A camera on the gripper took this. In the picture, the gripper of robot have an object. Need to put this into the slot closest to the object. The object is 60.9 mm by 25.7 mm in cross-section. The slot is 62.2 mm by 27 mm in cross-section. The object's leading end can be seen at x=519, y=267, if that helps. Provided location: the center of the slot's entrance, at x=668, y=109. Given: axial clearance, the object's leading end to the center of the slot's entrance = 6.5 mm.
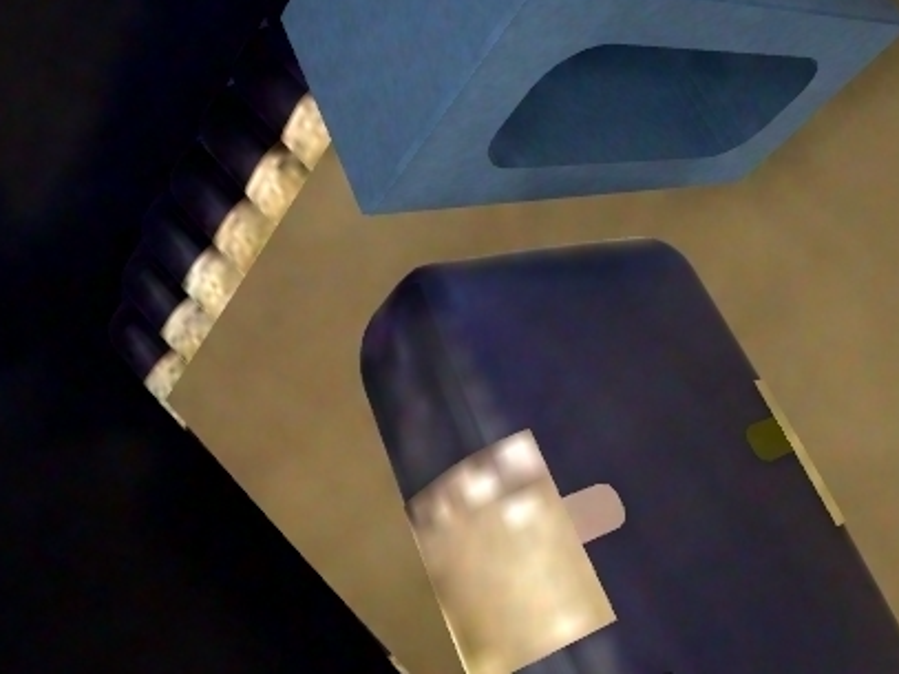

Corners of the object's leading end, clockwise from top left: x=413, y=252, x=651, y=226, x=598, y=278, x=362, y=314
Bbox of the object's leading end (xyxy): [362, 226, 651, 314]
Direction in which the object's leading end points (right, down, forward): [-0.44, -0.79, 0.44]
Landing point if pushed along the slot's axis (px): x=503, y=233
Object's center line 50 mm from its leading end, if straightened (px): x=668, y=572
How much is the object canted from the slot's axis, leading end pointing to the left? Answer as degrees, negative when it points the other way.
0
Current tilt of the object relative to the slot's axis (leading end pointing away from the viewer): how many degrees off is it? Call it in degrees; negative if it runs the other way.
1
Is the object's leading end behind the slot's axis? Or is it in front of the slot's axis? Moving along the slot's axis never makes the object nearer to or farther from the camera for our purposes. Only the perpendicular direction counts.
Behind
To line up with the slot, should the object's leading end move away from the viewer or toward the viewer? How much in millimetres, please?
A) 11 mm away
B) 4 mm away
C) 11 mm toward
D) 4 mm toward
C
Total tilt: 1°
